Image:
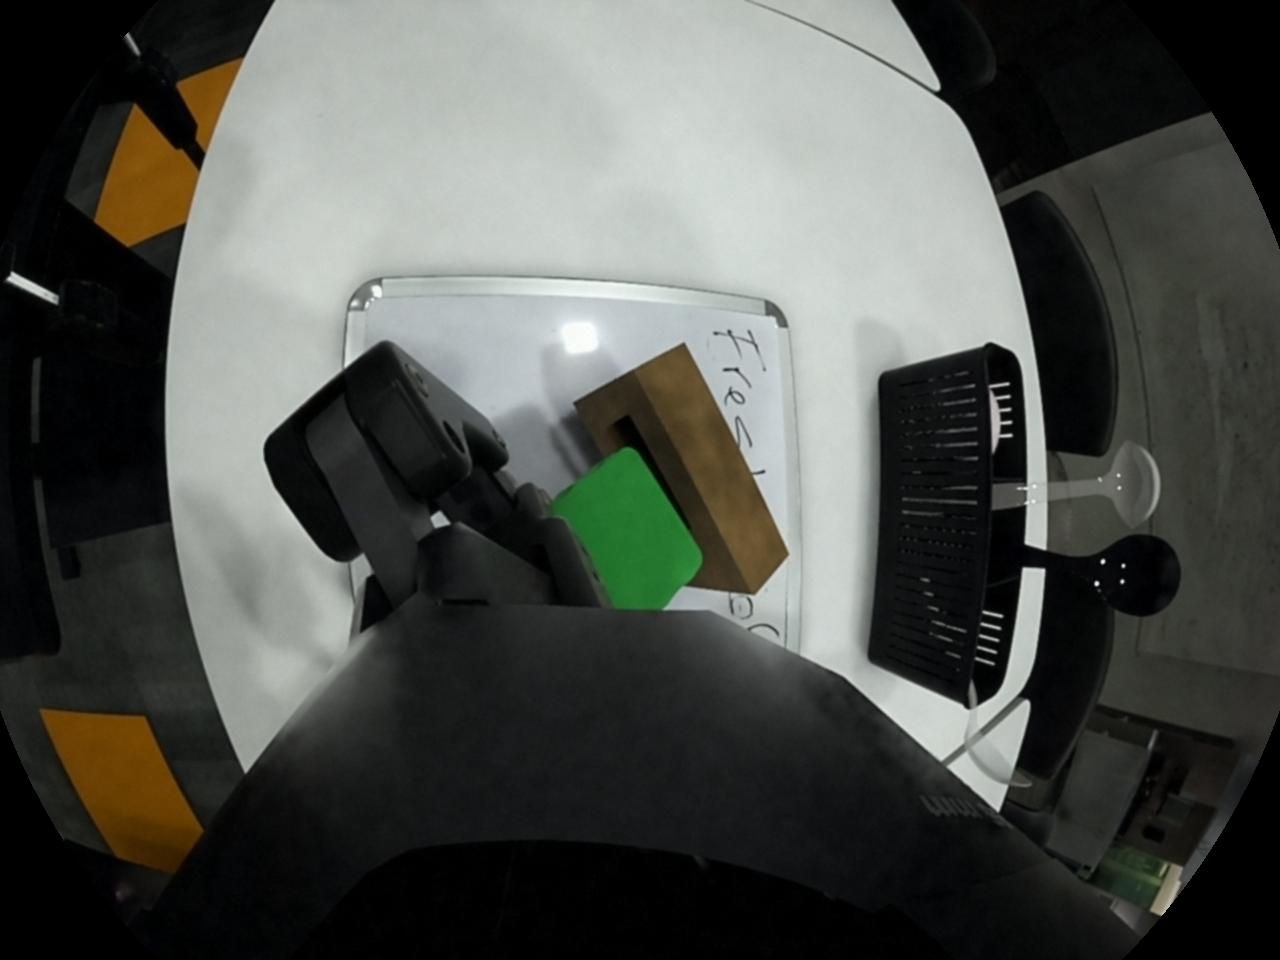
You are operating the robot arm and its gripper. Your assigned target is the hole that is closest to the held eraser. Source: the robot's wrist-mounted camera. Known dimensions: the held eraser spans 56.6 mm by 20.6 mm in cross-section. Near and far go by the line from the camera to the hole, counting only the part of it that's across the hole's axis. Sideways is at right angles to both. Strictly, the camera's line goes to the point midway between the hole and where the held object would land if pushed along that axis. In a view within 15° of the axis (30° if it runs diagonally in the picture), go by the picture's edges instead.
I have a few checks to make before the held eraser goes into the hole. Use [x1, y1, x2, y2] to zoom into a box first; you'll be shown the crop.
[590, 310, 870, 590]
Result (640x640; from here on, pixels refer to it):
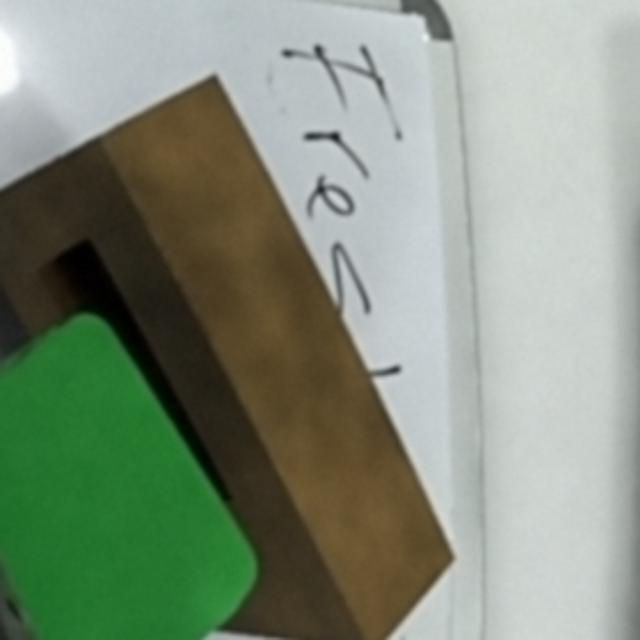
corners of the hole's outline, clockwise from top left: [32, 262], [90, 238], [234, 501], [168, 502]
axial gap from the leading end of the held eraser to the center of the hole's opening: 0.0158 m
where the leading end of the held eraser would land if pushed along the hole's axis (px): [209, 401]
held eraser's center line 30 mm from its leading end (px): [34, 554]
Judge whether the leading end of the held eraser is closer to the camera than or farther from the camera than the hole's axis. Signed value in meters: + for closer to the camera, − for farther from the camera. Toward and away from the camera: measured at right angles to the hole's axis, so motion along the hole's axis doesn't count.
0.0163
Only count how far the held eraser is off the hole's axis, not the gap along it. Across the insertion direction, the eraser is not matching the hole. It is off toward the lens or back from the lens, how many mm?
Toward the lens, 16.3 mm.
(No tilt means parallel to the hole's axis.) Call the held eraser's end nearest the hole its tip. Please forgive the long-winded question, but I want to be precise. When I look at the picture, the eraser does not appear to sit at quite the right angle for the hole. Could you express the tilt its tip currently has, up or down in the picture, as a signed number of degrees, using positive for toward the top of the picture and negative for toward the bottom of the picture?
+2°
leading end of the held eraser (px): [150, 449]
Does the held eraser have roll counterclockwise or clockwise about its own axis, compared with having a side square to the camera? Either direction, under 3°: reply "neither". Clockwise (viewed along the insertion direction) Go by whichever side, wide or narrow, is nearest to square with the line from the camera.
clockwise
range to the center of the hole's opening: 20.8 cm
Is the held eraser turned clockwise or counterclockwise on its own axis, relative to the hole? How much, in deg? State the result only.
counterclockwise, 4°
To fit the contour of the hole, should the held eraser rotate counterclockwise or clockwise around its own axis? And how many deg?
clockwise, 4°
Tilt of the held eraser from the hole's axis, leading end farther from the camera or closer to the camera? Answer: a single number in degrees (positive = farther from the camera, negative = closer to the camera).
4
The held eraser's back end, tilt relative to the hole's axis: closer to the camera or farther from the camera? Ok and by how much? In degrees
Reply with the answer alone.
closer, 4°
